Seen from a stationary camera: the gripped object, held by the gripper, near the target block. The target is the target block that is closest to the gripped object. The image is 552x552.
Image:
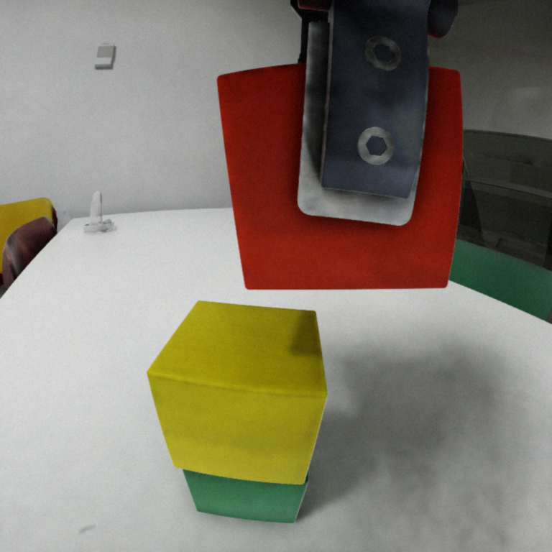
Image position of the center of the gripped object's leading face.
(343, 250)
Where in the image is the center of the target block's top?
(246, 336)
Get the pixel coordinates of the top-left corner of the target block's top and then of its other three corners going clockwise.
(197, 299), (316, 309), (329, 394), (143, 371)
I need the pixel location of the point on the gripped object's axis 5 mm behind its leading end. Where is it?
(343, 234)
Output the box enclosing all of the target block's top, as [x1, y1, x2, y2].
[143, 299, 329, 394]
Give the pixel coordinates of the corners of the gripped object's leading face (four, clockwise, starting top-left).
(276, 227), (401, 226), (448, 289), (244, 291)
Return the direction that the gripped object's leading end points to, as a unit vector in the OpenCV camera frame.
[0.09, 0.89, 0.45]
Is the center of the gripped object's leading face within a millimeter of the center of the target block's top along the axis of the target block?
No
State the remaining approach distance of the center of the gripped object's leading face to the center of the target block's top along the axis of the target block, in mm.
30.0 mm
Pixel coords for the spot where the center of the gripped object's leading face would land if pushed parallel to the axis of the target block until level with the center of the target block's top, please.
(330, 335)
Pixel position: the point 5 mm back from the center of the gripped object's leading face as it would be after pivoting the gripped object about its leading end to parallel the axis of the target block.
(345, 234)
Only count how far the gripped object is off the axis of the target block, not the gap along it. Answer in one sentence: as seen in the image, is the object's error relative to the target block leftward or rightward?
Its error is rightward.
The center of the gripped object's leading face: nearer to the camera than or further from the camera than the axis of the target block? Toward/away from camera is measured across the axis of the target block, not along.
Further
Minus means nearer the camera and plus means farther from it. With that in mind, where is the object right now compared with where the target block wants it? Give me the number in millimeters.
+6.1 mm
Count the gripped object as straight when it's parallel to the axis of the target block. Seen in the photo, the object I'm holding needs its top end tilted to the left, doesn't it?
No
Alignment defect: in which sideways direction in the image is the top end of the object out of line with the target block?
Left
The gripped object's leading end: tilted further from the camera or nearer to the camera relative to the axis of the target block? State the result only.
Further
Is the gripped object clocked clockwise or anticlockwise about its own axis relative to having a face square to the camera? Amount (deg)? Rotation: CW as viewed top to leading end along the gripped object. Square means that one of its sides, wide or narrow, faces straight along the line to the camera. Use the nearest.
3 deg anticlockwise
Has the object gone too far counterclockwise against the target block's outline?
No
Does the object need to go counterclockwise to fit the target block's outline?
Yes
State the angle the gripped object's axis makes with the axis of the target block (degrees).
12
